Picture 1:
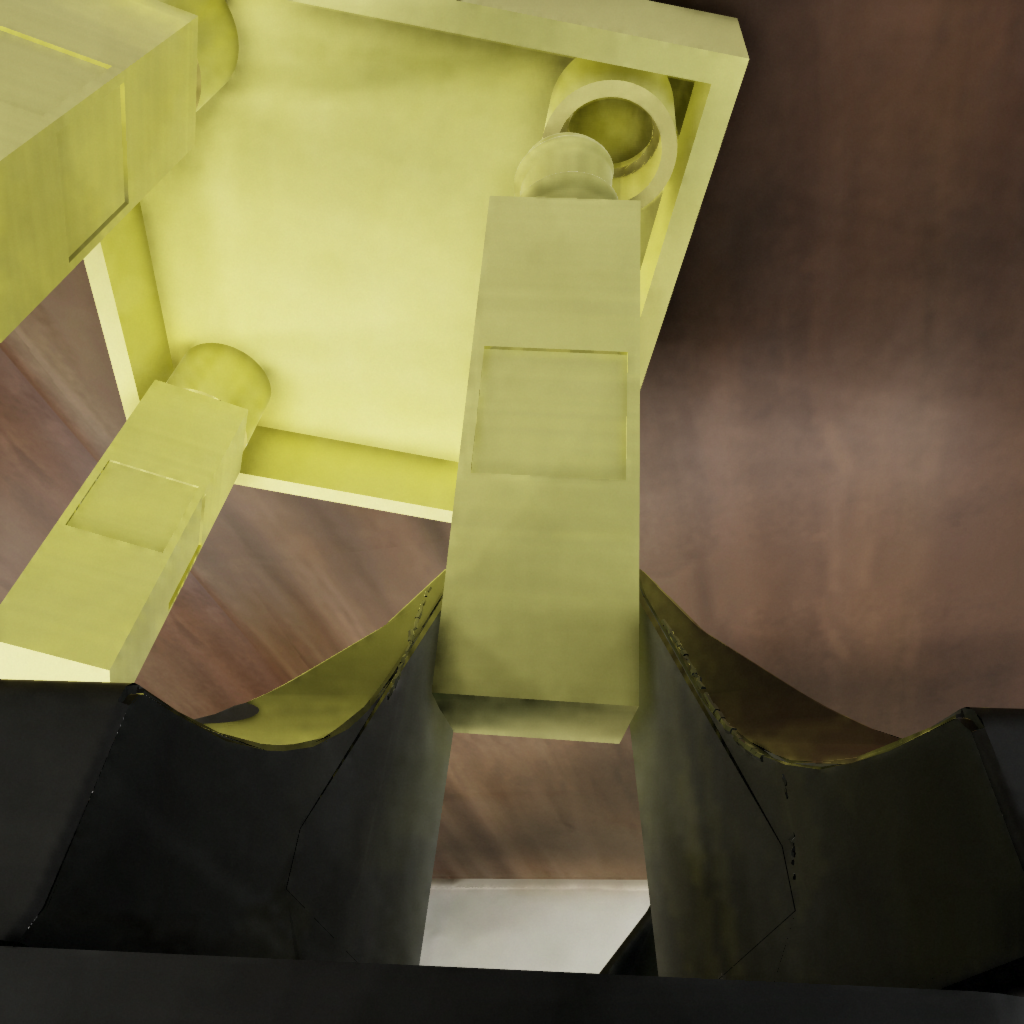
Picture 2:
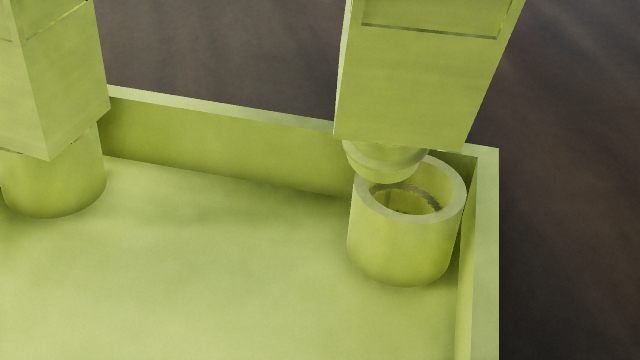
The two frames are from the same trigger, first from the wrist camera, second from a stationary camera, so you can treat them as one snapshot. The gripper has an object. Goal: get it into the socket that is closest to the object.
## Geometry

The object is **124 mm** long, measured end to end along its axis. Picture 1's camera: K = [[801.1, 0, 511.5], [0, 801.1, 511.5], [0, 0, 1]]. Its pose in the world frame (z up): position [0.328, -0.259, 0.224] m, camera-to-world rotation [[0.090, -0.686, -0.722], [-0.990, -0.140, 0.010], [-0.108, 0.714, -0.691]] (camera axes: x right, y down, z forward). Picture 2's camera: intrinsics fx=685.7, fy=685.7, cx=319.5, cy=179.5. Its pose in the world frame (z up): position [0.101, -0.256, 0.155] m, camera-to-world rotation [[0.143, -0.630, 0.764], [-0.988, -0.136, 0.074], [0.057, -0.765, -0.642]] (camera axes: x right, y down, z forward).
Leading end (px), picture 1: [568, 168]
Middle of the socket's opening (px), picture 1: [608, 153]
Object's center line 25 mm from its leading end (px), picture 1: [563, 251]
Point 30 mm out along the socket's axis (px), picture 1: [604, 211]
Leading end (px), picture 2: [383, 153]
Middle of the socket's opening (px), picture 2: [410, 185]
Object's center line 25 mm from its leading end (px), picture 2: [398, 95]
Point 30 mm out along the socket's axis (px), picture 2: [426, 95]
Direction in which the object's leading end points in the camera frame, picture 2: [-0.07, 0.53, 0.85]
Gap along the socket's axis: 10.3 mm
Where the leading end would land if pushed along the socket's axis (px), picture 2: [378, 182]
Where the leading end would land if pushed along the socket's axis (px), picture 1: [570, 150]
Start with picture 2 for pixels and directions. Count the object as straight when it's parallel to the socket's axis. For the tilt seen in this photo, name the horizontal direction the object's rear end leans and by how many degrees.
Right, 4°
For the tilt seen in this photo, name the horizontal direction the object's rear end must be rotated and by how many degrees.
Left, 4°
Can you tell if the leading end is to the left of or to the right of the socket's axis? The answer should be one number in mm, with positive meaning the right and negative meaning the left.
-8.8
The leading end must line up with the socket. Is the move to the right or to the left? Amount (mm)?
Right, 8.8 mm
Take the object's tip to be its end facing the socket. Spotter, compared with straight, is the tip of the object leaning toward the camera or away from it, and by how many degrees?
Away from the camera, 18°
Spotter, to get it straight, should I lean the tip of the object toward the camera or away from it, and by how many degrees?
Toward the camera, 18°
